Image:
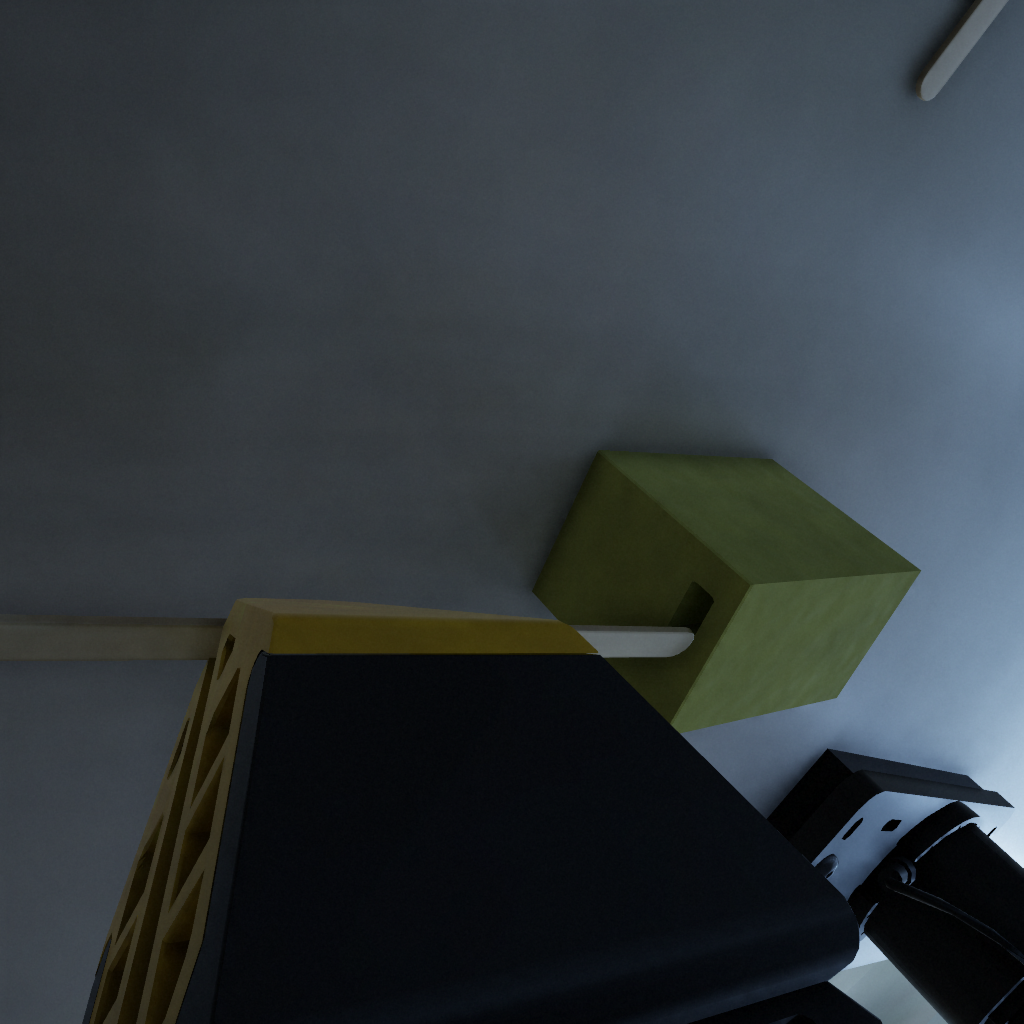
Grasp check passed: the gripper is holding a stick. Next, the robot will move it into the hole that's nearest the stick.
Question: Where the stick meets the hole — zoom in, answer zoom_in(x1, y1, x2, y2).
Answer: zoom_in(530, 550, 760, 780)
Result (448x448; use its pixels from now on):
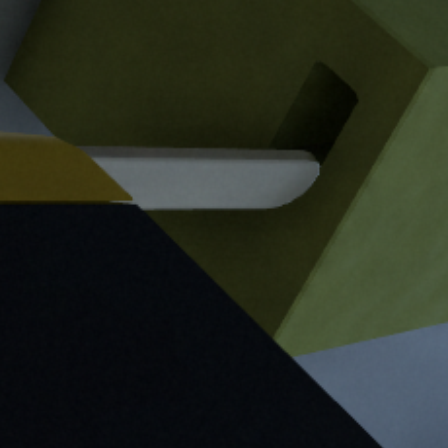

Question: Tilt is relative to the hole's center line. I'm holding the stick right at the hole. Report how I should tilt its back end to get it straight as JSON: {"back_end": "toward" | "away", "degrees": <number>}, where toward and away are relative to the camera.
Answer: {"back_end": "toward", "degrees": 3}

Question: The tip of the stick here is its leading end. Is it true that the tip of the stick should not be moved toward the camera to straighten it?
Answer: Yes

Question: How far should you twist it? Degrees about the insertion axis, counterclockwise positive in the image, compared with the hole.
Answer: +10

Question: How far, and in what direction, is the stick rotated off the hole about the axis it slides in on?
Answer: 10 degrees clockwise

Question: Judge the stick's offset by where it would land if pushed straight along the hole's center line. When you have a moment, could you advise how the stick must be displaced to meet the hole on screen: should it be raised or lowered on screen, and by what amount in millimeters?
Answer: Raised, 4.5 mm

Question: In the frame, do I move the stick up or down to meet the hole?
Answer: up

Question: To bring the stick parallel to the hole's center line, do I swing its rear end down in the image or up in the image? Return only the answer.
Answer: down

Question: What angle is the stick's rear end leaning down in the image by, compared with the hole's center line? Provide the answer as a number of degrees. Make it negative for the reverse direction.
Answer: -5

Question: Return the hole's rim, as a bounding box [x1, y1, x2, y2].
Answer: [264, 57, 360, 194]

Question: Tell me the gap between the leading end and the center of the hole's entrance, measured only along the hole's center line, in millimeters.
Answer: 1.2 mm

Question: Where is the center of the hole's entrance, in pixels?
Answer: (311, 125)

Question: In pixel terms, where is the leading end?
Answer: (309, 179)

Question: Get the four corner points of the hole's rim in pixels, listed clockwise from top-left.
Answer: (318, 57), (360, 96), (305, 194), (264, 154)

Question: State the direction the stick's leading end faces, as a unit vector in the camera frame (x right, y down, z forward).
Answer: [0.80, 0.08, 0.60]

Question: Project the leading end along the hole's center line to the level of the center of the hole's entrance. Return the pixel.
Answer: (317, 178)

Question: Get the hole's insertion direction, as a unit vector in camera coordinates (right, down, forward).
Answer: [0.75, 0.00, 0.66]

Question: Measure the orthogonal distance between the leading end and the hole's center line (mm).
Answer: 4.5 mm

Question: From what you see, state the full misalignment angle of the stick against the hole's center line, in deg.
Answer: 6°
